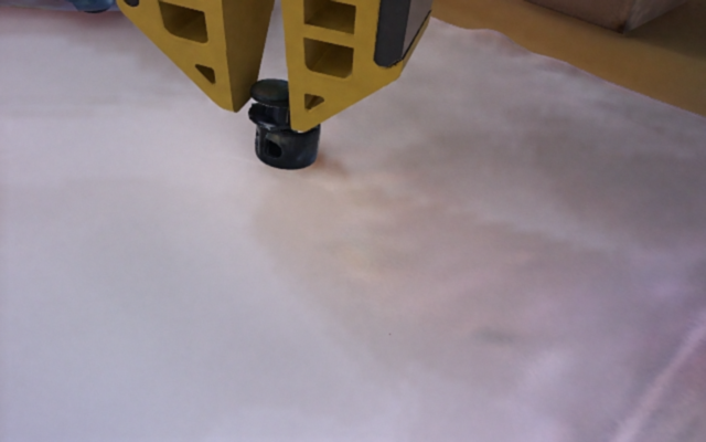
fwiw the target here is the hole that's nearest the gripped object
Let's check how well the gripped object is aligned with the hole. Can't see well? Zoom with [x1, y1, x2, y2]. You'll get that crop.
[190, 40, 350, 200]
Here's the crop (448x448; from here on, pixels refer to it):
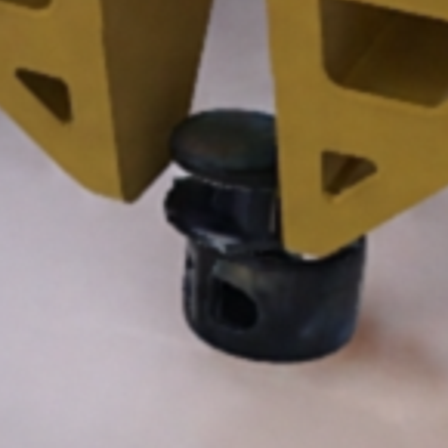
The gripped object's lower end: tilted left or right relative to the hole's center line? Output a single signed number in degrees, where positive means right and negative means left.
0.0
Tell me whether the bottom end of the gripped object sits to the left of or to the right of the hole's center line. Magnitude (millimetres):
Left, 4 mm
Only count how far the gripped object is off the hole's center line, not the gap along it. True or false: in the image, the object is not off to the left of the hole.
False
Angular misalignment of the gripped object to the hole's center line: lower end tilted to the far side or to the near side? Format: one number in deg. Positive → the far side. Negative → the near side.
1.5
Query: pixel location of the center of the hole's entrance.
(279,224)
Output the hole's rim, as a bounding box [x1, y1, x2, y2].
[205, 191, 352, 258]
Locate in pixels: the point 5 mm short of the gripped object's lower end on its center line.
(241,166)
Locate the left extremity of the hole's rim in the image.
(205,216)
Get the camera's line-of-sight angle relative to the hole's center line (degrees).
63.6°
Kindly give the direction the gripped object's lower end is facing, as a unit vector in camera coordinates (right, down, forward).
[-0.13, 0.81, 0.57]
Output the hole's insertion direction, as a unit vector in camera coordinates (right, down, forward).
[-0.13, 0.83, 0.55]
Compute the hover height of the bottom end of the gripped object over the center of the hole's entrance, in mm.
1 mm
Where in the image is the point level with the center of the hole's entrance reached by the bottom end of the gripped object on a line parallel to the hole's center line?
(236,226)
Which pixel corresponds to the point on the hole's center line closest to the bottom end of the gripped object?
(280,214)
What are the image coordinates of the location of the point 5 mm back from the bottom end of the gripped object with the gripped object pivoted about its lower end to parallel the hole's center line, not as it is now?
(241,166)
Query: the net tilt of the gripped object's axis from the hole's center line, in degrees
1.5°
